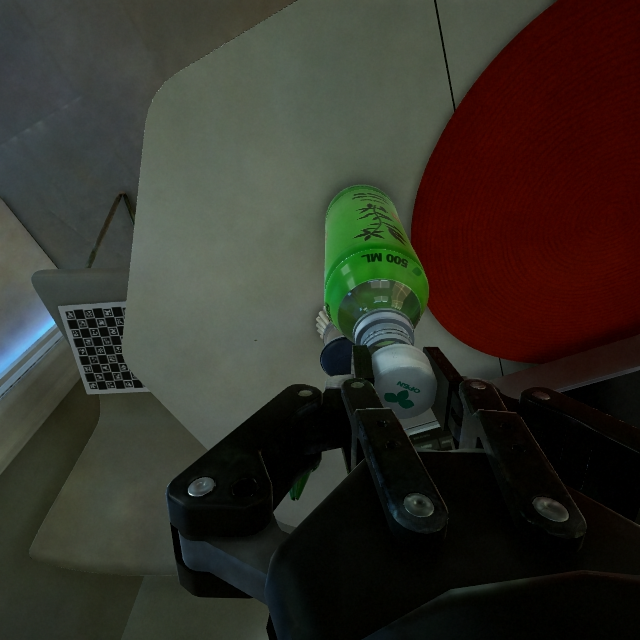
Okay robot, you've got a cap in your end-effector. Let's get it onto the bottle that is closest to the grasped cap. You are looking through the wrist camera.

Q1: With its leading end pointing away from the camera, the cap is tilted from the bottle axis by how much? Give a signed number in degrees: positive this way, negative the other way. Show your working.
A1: Leading end at (396,369)
10 mm back along its center line: (400,383)
If it were straight, that would be at (400,385)
The difference has a component of 1.8 px closer to the camera
At about 1.63 px/mm, that's 1.8 / 1.63 = 1.1 mm
Its tail end leans asin(1.1 / 10) = 6° that way, so its leading end points farther from the camera
So: 6
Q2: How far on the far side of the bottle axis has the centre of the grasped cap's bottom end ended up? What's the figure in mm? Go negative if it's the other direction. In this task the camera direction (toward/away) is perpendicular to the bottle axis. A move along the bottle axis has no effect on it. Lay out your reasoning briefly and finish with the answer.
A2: Leading end at (396,369), bottle at (388,358)
Gap along the axis ≈ 12.5 mm
Pushed straight on, it lands at (392,352)
Its miss has a component of 4.9 px closer to the camera
Scale that way ≈ 1.54 px/mm
Offset = 4.9 / 1.54 = 3.2 mm
So: -3.2
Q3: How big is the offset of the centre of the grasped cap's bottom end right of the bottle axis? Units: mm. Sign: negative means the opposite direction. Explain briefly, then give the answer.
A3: Leading end at (396,369), bottle at (388,358)
Gap along the axis ≈ 12.5 mm
Pushed straight on, it lands at (392,352)
Its miss has a component of 5.6 px right
Scale that way ≈ 2.07 px/mm
Offset = 5.6 / 2.07 = 2.7 mm
So: 2.7
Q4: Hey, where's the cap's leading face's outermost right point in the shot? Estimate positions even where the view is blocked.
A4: (429,363)
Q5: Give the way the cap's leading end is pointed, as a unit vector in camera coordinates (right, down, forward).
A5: [0.03, -0.48, 0.88]
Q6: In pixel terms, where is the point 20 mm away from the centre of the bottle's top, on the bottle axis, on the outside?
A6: (394,387)
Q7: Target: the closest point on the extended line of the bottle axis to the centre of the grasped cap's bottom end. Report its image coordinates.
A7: (391,375)
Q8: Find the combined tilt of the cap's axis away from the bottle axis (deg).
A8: 6 deg
